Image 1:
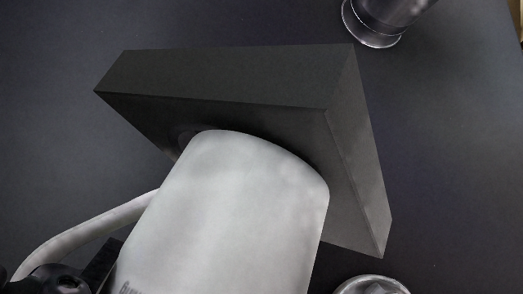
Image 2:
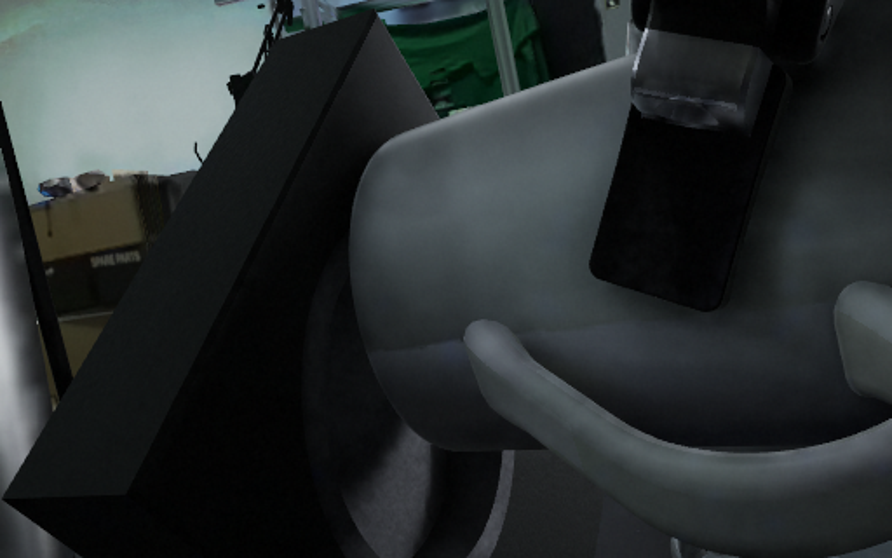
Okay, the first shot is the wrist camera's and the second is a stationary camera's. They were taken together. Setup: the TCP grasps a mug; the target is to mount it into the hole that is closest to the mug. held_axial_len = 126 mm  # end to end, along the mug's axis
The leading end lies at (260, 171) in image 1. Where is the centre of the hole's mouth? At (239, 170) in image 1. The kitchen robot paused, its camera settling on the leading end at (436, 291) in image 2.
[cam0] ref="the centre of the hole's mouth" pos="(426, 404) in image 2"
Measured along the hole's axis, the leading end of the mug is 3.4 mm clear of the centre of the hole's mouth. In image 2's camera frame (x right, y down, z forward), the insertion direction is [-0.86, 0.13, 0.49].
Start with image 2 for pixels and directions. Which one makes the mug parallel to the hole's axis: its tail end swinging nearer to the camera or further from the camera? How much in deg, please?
1.0 degrees nearer
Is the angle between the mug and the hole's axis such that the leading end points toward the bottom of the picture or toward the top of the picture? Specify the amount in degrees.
0.9 degrees down
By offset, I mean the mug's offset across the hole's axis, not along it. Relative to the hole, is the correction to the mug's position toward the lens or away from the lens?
Toward the lens
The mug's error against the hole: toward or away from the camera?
Away
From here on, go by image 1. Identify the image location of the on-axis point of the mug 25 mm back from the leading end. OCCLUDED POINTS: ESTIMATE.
(239, 219)
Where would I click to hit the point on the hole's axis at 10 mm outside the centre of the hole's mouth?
(231, 186)
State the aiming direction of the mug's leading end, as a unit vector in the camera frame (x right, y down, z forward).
[0.36, -0.84, 0.41]
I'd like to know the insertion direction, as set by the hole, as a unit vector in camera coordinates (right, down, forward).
[0.38, -0.83, 0.40]
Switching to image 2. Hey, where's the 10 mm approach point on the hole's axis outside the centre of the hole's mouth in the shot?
(465, 401)
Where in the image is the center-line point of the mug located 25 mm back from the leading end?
(537, 274)
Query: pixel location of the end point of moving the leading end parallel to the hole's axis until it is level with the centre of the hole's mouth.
(423, 293)
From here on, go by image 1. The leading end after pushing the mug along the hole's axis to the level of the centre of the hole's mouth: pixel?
(262, 164)
